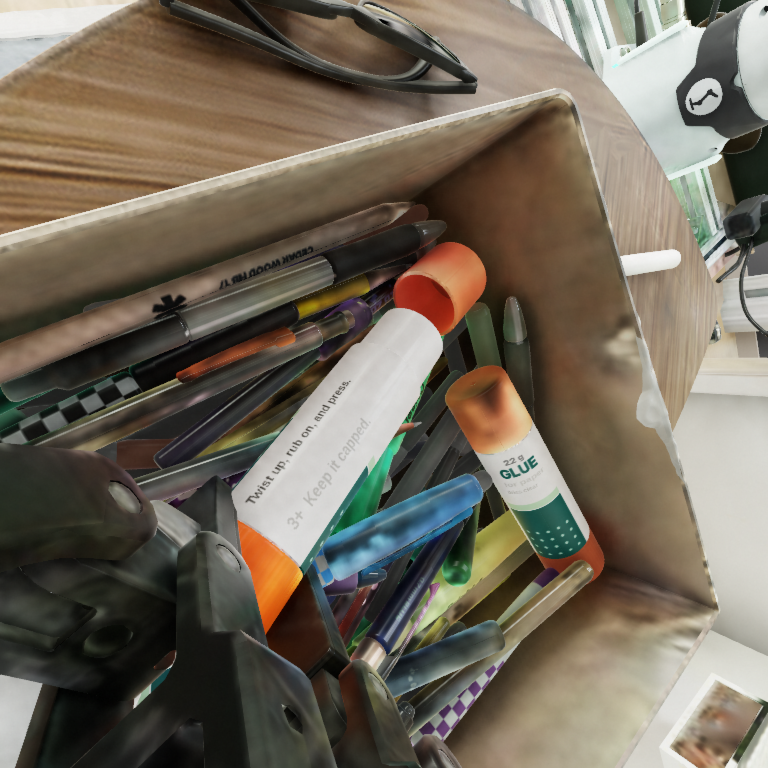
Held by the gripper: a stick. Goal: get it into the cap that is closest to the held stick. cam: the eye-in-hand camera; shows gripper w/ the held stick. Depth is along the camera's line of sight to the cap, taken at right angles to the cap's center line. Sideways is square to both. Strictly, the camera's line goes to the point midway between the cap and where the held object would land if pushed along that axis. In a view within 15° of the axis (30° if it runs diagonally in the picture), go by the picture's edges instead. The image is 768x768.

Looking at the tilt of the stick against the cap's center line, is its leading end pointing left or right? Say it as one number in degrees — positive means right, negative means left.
-5
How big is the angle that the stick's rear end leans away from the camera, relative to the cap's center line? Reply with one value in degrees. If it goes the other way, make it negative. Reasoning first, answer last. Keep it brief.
If it were straight, the stick would be seen about 48° from end-on
It's seen about 50° from end-on
Its rear end leans 50 - 48 = 2° away from the camera, so its leading end points toward the camera
So: 2
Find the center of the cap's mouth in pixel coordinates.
x=423, y=305
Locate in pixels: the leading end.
x=411, y=336
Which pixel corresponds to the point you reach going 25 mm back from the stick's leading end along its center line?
x=373, y=387
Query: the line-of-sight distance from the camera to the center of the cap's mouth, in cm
16.2 cm
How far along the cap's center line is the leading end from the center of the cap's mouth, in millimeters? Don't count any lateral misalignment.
14.9 mm
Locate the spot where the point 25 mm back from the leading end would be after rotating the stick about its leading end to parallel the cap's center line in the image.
x=368, y=381
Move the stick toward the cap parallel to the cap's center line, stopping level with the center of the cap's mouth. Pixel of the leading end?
x=432, y=313
